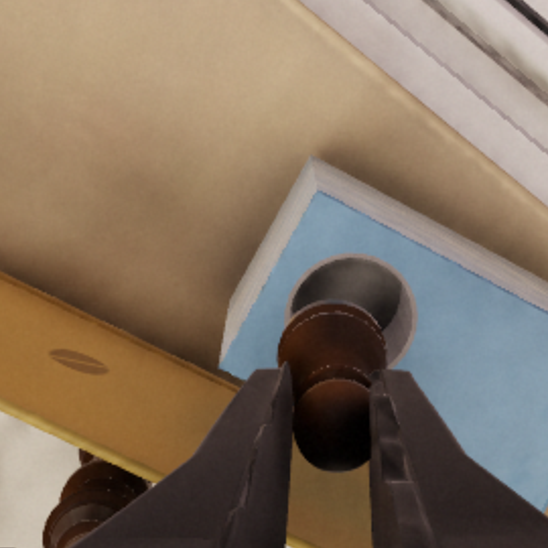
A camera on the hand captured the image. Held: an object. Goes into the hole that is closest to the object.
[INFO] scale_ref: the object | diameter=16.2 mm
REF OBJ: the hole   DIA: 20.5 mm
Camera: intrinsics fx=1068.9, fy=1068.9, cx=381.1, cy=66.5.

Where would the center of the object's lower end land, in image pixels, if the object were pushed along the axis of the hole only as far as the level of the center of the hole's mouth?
(326, 312)

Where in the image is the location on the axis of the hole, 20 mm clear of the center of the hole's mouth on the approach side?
(360, 358)

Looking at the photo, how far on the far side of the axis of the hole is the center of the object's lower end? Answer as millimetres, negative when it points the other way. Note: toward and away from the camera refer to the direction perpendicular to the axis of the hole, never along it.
-1.9

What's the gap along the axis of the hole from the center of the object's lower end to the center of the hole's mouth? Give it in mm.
17.5 mm

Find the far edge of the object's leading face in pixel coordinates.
(340, 393)

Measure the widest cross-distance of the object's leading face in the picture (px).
105 px

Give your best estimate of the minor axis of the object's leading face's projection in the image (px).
97 px

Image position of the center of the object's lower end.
(331, 346)

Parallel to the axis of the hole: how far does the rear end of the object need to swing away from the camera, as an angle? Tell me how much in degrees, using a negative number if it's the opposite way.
-7

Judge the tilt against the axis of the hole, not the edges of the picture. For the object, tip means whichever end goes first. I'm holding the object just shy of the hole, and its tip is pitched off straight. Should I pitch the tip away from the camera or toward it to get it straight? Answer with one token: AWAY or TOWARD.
AWAY

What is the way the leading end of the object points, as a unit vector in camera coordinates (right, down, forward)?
[-0.08, -0.18, 0.98]

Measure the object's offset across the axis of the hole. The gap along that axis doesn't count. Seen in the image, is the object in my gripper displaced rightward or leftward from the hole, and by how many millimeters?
Leftward, 3.9 mm

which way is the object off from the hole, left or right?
left

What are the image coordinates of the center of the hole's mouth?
(351, 318)

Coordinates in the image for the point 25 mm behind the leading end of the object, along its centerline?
(338, 430)

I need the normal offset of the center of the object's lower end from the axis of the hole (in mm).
4.3 mm

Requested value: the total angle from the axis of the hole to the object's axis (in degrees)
7°
